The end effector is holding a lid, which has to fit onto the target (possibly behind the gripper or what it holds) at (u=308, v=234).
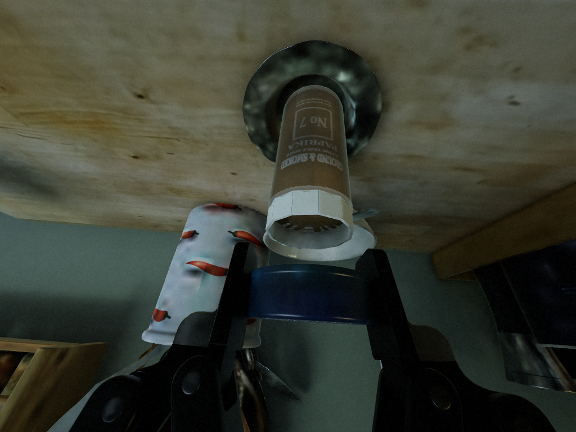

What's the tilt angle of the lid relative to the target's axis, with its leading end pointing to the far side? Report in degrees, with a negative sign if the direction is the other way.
-1

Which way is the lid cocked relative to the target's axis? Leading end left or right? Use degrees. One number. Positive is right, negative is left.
-1
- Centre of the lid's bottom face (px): x=307, y=279
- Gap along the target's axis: 25 mm
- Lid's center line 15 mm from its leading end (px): x=307, y=318
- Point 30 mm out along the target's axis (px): x=307, y=295
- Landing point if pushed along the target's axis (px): x=308, y=229
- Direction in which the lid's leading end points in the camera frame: [0.05, -0.88, 0.48]

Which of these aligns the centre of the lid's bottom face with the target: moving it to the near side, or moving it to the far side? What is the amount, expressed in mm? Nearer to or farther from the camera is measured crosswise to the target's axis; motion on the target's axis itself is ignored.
Far side, 6 mm

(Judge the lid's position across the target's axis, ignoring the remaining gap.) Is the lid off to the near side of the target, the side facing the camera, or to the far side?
near
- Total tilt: 1°
